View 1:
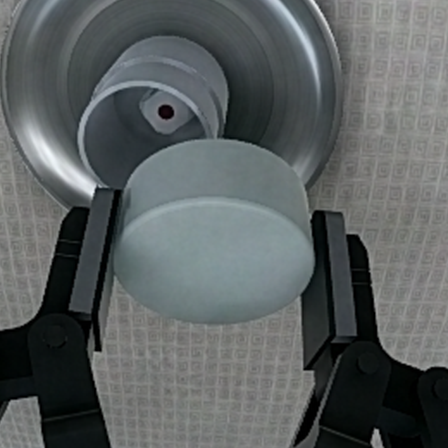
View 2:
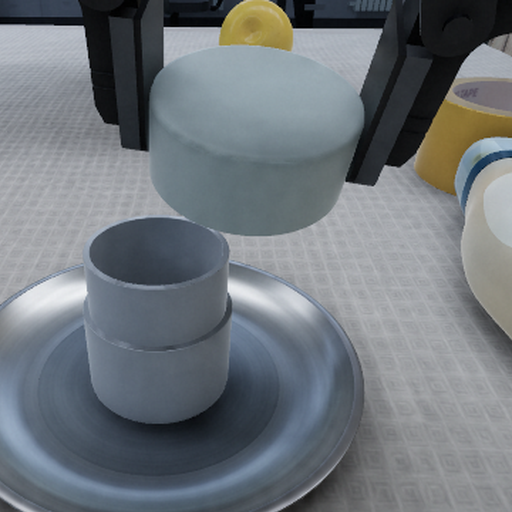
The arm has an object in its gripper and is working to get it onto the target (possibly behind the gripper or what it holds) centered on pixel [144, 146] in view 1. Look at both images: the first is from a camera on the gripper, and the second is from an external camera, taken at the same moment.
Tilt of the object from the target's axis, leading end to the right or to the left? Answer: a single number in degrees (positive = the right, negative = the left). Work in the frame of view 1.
-7.2

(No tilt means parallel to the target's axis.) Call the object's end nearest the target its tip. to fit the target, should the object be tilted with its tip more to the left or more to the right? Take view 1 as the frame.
right

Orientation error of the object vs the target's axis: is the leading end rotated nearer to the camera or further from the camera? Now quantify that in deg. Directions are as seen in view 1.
nearer, 14.0°

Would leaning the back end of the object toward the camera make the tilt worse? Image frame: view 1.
No

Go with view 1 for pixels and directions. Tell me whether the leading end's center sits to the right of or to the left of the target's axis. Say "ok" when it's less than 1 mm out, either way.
right

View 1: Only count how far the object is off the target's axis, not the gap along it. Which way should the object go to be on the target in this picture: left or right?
left
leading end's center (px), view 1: (214, 209)
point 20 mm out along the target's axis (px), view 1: (131, 175)
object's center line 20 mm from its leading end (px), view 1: (213, 266)
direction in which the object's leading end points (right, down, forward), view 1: [0.09, -0.64, 0.76]
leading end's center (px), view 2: (244, 169)
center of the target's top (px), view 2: (156, 247)
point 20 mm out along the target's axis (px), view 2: (154, 187)
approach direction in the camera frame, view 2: [-0.01, 0.83, 0.56]
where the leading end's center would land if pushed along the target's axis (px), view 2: (238, 258)
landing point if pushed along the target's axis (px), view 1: (221, 164)

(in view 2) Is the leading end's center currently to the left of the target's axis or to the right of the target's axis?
right

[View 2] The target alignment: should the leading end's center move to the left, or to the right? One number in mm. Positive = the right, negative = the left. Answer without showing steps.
-25

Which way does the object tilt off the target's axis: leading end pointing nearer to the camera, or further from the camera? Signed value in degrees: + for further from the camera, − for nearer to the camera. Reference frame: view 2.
15.4

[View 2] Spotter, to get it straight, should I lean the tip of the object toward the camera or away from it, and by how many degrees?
Toward the camera, 15.4°
